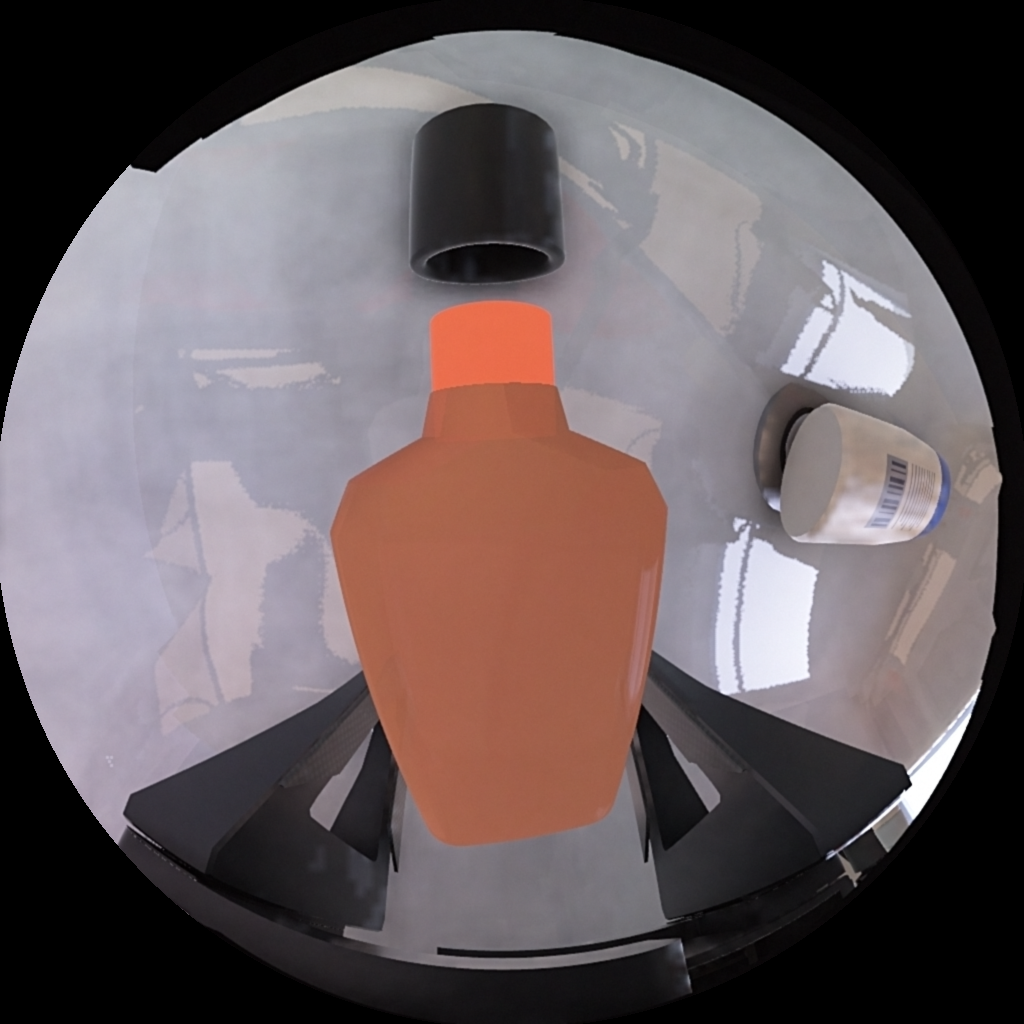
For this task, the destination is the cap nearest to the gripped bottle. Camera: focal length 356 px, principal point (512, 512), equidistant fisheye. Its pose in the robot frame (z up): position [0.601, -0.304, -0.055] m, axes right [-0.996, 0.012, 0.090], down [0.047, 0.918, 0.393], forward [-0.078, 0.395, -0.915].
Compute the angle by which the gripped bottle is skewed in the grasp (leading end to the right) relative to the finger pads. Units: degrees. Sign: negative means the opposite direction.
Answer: 0
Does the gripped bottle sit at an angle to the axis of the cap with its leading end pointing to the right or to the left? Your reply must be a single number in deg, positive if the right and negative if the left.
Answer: 0
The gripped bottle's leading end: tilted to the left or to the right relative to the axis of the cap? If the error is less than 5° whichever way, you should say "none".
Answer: none
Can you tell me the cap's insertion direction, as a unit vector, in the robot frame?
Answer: [0.02, -1.00, -0.04]
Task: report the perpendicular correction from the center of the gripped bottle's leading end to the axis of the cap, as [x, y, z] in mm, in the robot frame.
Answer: [0.2, 0.1, -2.2]
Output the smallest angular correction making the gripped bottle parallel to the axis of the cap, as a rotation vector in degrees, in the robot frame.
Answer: [-7, 0, 0]
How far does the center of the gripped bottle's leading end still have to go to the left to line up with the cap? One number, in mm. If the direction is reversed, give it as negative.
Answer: 0
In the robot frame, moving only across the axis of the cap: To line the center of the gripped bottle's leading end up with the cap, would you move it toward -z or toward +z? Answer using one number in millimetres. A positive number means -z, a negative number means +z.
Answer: 2
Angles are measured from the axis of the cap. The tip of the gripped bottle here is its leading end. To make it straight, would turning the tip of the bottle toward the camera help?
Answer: Yes
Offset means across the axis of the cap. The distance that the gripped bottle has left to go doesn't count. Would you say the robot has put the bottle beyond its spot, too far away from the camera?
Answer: No
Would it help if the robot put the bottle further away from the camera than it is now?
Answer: Yes
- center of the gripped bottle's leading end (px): (490, 320)
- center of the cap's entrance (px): (487, 266)
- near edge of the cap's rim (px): (486, 244)
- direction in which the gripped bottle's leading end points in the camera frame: [-0.04, -0.97, -0.24]
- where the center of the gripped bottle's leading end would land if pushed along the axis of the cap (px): (488, 262)
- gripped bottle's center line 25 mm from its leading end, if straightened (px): (495, 445)
